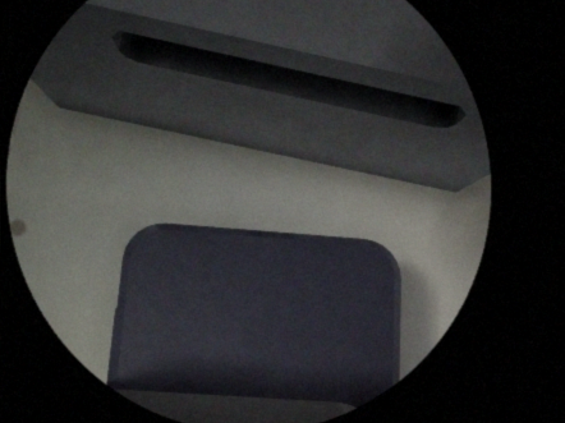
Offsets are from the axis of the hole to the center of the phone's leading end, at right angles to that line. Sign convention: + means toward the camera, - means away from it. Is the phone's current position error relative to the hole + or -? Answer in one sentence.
The error is -.
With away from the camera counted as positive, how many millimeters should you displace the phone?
-25.1 mm
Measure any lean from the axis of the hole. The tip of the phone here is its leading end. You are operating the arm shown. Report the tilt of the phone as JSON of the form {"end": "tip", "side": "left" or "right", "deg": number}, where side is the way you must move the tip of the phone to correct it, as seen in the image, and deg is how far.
{"end": "tip", "side": "right", "deg": 8}
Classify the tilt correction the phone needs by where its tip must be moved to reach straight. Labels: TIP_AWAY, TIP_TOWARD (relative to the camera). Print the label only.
TIP_TOWARD
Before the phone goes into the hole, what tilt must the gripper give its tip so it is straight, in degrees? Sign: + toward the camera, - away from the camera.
+10°
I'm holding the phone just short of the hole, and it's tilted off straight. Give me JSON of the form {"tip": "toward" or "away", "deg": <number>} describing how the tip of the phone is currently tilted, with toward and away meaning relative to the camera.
{"tip": "away", "deg": 10}
